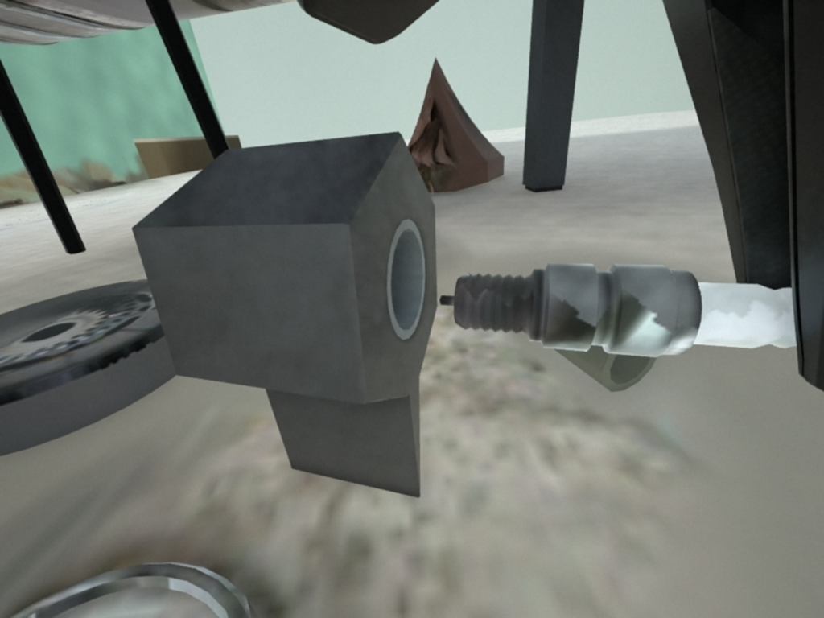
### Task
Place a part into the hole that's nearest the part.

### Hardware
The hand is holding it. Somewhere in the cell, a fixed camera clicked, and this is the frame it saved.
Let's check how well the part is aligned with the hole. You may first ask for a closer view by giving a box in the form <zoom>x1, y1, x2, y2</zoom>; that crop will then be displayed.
<zoom>290, 0, 740, 450</zoom>
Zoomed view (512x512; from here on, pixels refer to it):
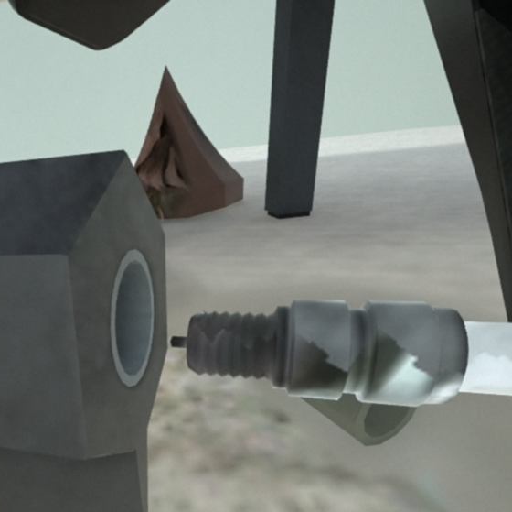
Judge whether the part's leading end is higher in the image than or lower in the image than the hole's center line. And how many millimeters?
Lower, 4.2 mm
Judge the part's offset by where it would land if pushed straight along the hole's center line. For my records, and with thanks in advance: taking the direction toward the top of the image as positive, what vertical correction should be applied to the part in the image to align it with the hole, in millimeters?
+4.2 mm
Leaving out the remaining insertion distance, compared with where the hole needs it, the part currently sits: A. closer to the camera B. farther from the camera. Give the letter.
B
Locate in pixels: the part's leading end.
(169, 341)
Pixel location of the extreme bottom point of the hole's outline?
(133, 376)
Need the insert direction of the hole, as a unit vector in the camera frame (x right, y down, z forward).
[-0.95, -0.06, 0.30]
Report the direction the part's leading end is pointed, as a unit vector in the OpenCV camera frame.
[-0.95, -0.06, 0.30]
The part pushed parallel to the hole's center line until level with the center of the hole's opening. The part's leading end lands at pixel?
(146, 340)
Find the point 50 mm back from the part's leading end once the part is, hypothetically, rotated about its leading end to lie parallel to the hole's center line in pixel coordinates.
(453, 355)
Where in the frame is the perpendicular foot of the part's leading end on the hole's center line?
(161, 319)
